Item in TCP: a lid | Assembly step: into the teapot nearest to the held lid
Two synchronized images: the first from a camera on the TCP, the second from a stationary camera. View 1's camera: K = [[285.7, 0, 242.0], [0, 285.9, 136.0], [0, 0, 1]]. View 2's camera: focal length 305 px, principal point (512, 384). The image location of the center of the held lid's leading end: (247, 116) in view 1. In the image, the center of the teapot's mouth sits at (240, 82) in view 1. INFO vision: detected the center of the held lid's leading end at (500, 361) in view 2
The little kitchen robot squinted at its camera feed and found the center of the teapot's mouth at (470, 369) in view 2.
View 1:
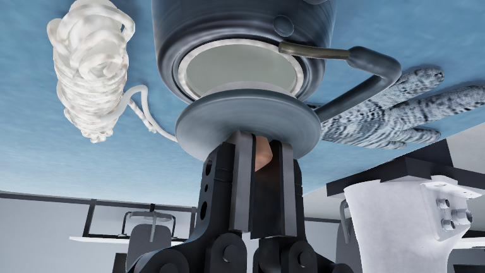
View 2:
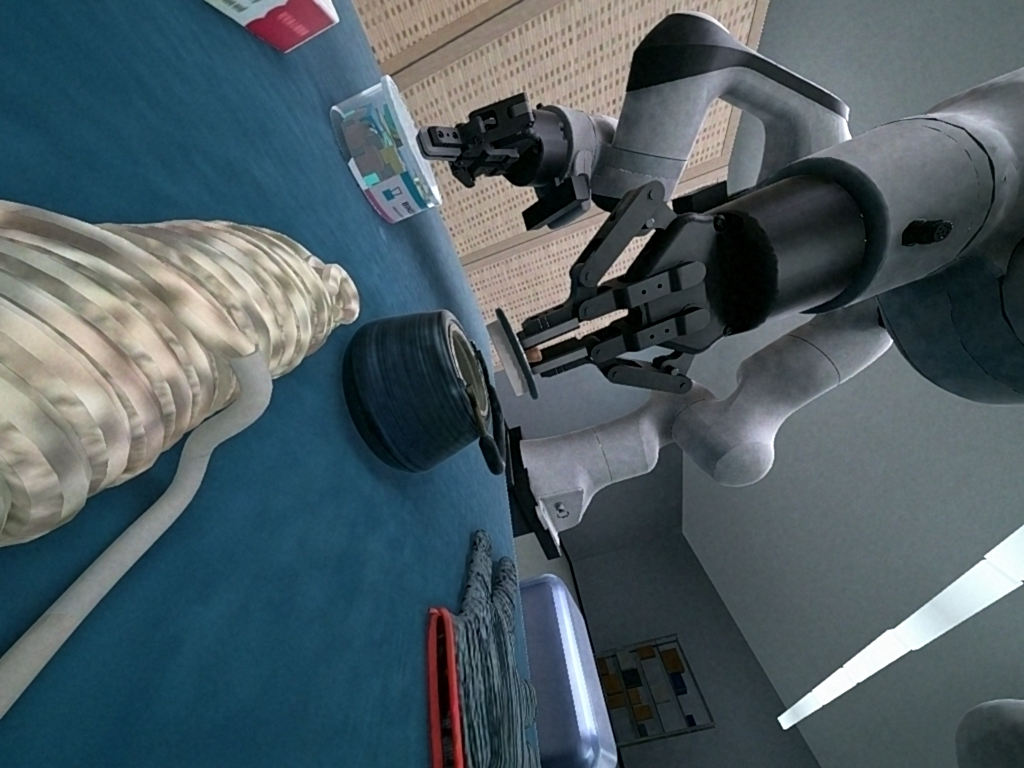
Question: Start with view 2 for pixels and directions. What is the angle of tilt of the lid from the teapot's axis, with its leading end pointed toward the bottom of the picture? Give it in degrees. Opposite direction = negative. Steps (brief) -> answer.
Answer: Leading end at (500, 361)
10 mm back along its center line: (515, 355)
If it were straight, that would be at (515, 356)
The difference has a component of 1.2 px toward the top of the picture
At about 1.6 px/mm, that's 1.2 / 1.6 = 0.7 mm
Its tail end leans asin(0.7 / 10) = 4° that way, so its leading end points toward the bottom of the picture
So: +4
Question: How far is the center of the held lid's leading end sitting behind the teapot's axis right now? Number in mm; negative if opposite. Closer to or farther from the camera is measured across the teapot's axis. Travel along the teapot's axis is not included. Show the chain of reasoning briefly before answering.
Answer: View 2: leading end at (500, 361), teapot at (470, 369)
View 1: leading end at (247, 116), teapot at (240, 82)
Let g be the gap along the axis, d the offset away from view 2's camera, and s the offset downward in view 2
s ≈ 1.1 mm
In view 2 it looks 19.5 mm out along the axis: 0.98 g + 0.2 d = 19.5
In view 1 it looks 3.8 mm across the axis (right is positive): 0.71 d + 0.71 s = 3.8
Solving: g = 19.0 mm, d = 4.3 mm
So: +4.3
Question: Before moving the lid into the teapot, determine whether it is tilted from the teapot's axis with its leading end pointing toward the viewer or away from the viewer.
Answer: Toward
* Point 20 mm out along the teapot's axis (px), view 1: (239, 120)
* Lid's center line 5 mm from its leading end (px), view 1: (247, 125)
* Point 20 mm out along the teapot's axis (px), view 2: (501, 359)
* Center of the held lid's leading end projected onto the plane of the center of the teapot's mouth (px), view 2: (472, 371)
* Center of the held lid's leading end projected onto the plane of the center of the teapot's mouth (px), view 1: (248, 80)
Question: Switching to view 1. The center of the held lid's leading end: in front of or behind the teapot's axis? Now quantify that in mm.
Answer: 2.2 mm in front
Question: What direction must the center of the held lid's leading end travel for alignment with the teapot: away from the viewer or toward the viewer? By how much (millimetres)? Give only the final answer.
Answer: 2.2 mm away
